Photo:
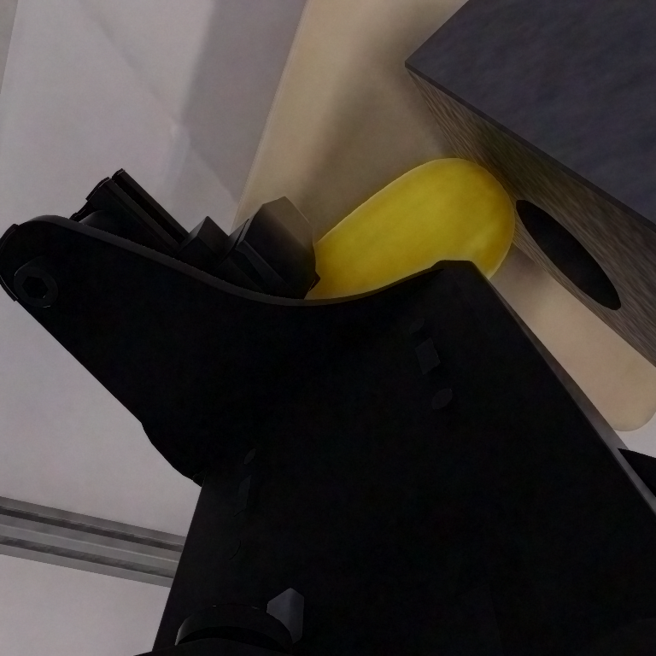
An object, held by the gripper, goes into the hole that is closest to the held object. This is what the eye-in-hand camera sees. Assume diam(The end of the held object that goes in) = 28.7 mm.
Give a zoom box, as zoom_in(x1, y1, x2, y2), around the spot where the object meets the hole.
zoom_in(240, 0, 630, 390)
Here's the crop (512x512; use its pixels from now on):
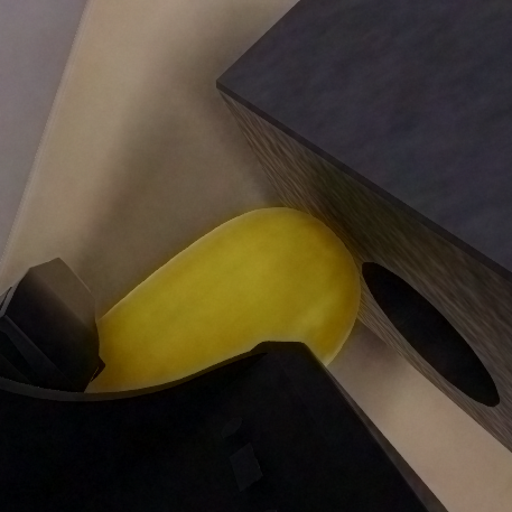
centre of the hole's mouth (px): [426, 334]
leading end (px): [334, 239]
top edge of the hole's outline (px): [362, 263]
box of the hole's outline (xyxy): [362, 262, 499, 406]
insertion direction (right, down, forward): [0.74, -0.64, -0.19]
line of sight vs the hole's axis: 78°
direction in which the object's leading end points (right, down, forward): [0.74, -0.66, -0.12]
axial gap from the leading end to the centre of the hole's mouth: 1.1 mm
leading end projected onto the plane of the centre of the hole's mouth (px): [339, 235]
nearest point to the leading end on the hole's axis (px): [421, 338]
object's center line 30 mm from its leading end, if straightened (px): [193, 361]

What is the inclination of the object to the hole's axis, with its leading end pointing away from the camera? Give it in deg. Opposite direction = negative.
4

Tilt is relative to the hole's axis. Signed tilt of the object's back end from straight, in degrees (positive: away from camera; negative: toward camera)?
-4°

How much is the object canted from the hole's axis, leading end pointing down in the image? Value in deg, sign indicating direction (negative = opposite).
-1

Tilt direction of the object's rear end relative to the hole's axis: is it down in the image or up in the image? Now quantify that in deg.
down, 1°
